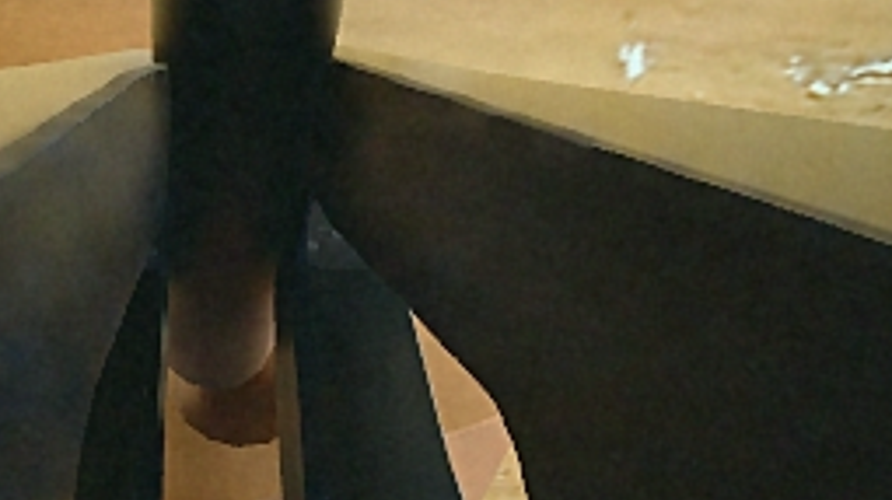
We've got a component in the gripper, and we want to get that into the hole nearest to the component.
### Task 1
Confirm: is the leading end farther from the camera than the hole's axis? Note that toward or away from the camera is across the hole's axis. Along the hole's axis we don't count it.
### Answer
Yes

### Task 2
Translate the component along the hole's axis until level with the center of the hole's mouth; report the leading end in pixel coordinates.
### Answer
x=209, y=374

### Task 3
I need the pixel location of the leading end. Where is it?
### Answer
x=214, y=340

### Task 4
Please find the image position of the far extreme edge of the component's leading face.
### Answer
x=224, y=289

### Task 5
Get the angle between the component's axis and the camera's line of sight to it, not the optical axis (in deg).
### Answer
23.6°

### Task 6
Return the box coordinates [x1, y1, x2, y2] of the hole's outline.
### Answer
[172, 341, 302, 446]

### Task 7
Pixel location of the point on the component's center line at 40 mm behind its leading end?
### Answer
x=237, y=90

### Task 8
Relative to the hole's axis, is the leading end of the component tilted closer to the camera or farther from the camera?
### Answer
Farther

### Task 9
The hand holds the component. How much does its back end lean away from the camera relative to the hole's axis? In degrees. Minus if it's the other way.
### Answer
-15.8

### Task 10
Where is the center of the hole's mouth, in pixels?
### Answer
x=237, y=391

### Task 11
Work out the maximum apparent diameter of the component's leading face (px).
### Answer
114 px

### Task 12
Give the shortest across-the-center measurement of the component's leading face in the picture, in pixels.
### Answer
103 px

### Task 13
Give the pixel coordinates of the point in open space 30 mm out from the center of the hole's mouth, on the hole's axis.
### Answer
x=282, y=164

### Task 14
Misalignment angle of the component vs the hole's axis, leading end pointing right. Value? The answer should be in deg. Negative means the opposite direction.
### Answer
1.2

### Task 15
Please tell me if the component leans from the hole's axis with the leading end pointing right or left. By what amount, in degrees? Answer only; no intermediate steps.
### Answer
Right, 1.2°

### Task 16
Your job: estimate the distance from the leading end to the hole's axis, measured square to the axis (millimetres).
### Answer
3.4 mm
